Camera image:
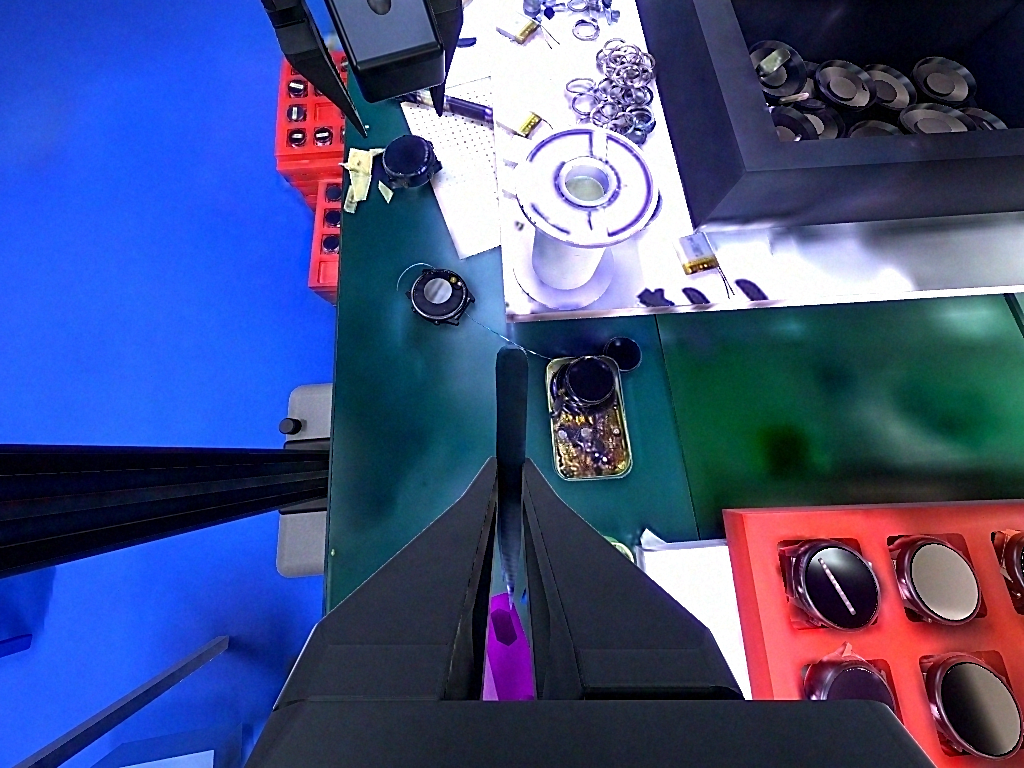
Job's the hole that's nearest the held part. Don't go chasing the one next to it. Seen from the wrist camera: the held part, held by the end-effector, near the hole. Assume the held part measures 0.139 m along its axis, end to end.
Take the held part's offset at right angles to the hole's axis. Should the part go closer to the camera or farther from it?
Closer
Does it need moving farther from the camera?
No.
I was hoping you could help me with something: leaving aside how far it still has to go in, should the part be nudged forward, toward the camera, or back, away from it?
forward
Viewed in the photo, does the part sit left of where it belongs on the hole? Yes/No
No
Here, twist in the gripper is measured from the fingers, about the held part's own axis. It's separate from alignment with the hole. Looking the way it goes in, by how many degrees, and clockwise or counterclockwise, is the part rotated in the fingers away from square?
It's rotated 17.4° counterclockwise away from square.
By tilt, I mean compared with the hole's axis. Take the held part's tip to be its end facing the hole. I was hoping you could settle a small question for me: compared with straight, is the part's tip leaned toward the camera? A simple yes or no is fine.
No
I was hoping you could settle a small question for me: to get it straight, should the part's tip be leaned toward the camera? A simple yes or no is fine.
Yes
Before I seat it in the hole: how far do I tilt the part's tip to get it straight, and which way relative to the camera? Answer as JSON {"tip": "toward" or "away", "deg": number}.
{"tip": "toward", "deg": 15.4}
